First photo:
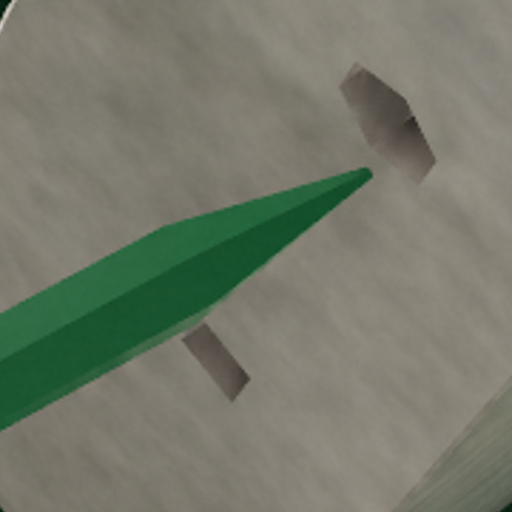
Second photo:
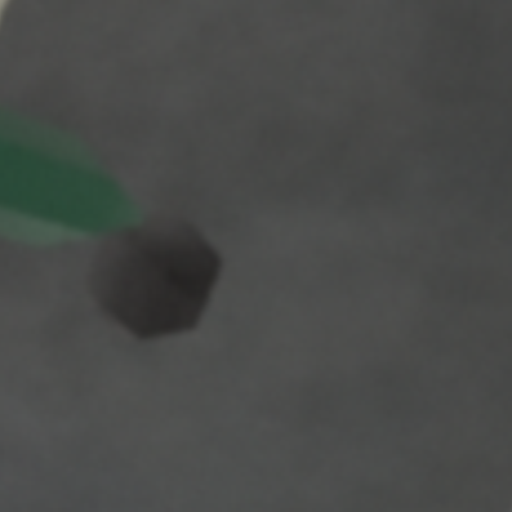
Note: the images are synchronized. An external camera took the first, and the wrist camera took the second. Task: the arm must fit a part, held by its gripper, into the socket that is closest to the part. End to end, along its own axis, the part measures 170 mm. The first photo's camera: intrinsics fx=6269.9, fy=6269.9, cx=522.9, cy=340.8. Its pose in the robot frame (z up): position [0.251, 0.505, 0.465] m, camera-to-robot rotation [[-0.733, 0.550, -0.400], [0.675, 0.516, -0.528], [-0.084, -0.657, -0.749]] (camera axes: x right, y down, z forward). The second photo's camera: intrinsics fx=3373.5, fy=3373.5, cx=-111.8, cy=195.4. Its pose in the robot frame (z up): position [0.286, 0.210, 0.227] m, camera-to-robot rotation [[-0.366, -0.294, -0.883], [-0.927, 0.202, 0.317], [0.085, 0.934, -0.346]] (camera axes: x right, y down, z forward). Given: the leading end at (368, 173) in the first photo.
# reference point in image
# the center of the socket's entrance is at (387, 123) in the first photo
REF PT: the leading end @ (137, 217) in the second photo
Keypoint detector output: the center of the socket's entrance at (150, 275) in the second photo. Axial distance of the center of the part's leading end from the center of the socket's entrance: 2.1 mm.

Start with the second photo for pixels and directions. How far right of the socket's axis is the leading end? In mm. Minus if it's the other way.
-0.2

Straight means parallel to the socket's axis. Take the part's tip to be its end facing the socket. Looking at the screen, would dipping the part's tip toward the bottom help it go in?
Yes

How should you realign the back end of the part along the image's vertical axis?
Tilt it up

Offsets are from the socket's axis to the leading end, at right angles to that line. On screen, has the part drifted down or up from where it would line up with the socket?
Up

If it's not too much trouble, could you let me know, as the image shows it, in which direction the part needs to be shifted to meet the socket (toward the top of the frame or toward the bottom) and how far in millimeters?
Toward the bottom of the frame, 3.4 mm

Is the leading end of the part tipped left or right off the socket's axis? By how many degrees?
0 deg
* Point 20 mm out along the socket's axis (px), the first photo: (164, 284)
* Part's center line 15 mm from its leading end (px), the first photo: (202, 263)
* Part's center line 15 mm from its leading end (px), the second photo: (68, 195)
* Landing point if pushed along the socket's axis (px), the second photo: (147, 227)
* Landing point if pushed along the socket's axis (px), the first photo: (391, 156)

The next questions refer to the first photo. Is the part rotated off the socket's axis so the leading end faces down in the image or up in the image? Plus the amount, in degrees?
6 deg down
